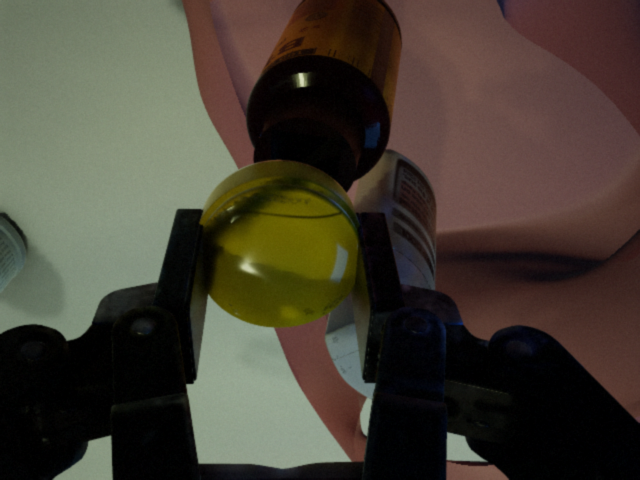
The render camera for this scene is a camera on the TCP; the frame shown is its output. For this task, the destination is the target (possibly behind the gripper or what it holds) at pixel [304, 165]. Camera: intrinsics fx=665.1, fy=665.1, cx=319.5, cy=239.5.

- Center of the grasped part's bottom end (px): [279, 232]
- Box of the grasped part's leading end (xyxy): [199, 160, 357, 297]
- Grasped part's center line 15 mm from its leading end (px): [280, 264]
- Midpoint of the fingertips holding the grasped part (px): [279, 240]
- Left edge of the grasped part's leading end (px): [200, 214]
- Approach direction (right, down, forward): [0.15, -0.60, 0.79]
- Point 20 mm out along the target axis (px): [292, 201]
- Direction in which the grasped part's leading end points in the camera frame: [-0.07, -0.51, 0.86]
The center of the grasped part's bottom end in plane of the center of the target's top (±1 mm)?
No
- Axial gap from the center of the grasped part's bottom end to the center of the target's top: 0.040 m
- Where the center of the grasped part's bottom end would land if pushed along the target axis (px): [305, 154]
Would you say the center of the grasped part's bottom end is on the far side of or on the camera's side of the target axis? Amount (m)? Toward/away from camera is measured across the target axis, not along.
Camera's side, 0.004 m
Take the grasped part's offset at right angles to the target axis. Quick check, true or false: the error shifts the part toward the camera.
True
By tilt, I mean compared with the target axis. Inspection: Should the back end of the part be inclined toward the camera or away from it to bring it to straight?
The back end should be inclined 10° away from the camera.
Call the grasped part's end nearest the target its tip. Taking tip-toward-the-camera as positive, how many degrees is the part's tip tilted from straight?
-10 degrees
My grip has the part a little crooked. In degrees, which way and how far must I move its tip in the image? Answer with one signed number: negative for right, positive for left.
-10°
